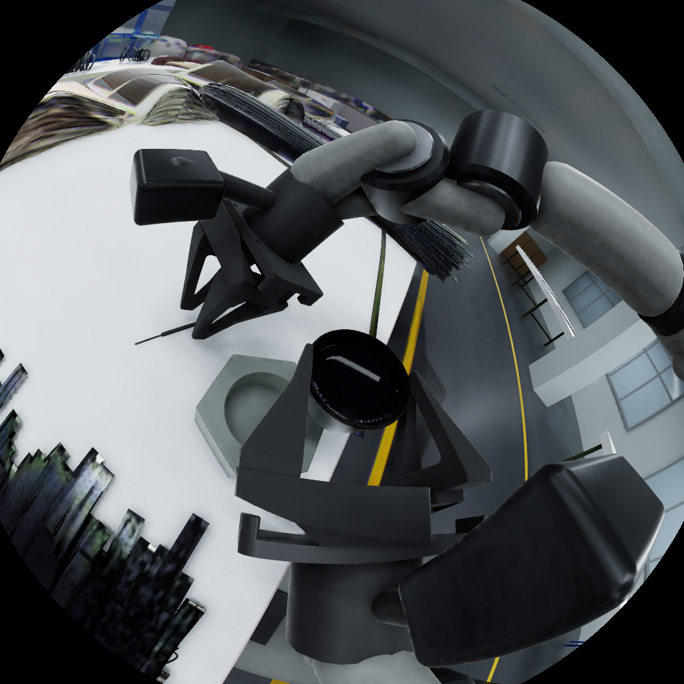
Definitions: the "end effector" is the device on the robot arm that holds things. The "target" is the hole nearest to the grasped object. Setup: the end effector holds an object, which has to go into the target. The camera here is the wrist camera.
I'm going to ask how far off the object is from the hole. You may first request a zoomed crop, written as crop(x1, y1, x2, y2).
crop(160, 230, 470, 540)
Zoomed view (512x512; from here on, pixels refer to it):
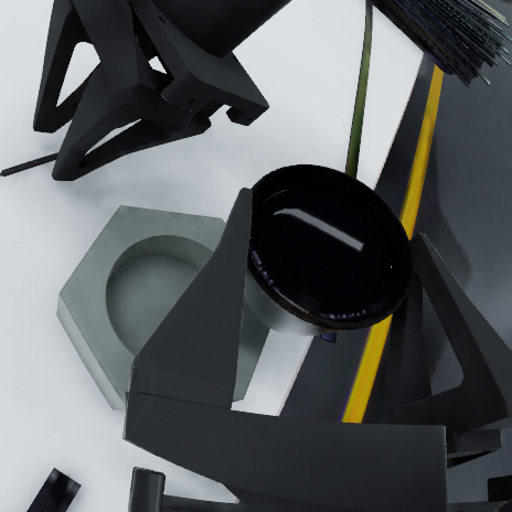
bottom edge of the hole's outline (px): [169, 372]
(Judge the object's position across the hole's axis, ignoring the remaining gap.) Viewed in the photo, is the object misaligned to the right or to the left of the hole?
Right
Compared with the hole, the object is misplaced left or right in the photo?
Right
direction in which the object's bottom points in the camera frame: [-0.36, 0.61, 0.71]
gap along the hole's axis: 27.2 mm
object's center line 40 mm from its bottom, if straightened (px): [350, 248]
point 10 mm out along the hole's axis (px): [184, 294]
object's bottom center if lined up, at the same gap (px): [198, 279]
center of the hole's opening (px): [177, 301]
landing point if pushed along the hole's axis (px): [263, 307]
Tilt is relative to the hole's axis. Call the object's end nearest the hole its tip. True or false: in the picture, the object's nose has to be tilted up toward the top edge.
True
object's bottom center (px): [292, 287]
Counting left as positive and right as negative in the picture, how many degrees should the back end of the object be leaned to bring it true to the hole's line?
-10°
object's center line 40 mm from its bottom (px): [333, 238]
